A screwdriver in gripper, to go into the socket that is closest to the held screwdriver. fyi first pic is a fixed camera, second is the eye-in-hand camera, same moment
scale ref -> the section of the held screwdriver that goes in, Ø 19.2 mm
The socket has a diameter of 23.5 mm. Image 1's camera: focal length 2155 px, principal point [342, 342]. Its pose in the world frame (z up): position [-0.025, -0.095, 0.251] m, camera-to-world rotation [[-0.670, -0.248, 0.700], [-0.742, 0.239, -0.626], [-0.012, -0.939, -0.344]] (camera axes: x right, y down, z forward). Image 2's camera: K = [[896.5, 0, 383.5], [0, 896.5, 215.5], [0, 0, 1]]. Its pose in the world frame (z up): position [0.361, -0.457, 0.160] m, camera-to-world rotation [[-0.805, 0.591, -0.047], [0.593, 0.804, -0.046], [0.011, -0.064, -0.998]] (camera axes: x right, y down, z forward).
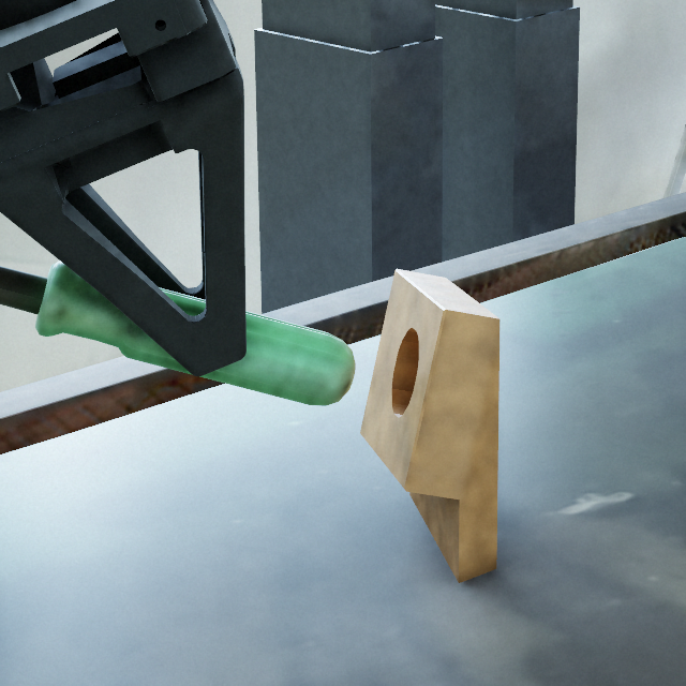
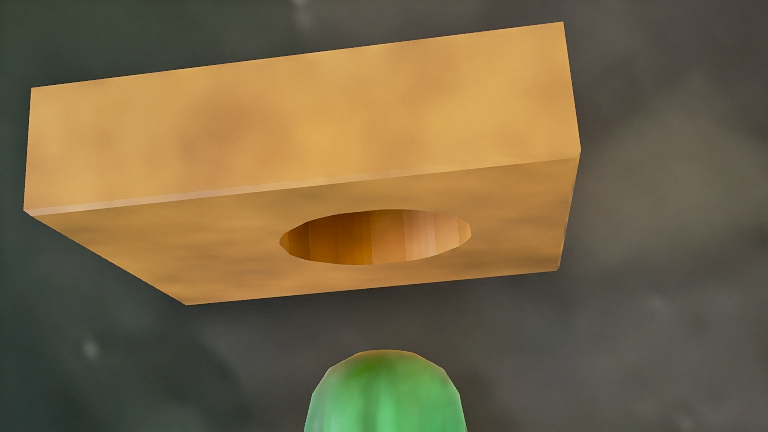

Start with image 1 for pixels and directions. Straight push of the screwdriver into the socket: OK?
Not yet. Tilt the screwdriver's tail end 5° toward the bottom of the picture and 2° to the near side, pivoting on its leading end. Move the screwdriver 3.6 mm toward the top of the picture. Then push it straight in.
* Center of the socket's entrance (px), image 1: [405, 372]
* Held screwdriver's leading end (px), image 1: [352, 377]
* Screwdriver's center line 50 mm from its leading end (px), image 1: [168, 329]
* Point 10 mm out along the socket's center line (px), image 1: [368, 366]
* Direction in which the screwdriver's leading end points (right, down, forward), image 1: [0.95, 0.25, 0.19]
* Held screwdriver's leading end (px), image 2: [386, 354]
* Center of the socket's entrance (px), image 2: [376, 239]
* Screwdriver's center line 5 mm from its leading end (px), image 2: [385, 394]
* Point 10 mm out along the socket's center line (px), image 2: [381, 319]
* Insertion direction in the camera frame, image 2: [-0.06, -0.95, 0.31]
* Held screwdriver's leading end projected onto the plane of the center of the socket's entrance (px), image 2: [379, 247]
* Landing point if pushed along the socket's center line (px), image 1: [402, 386]
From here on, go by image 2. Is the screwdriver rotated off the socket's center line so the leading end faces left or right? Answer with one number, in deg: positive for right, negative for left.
4
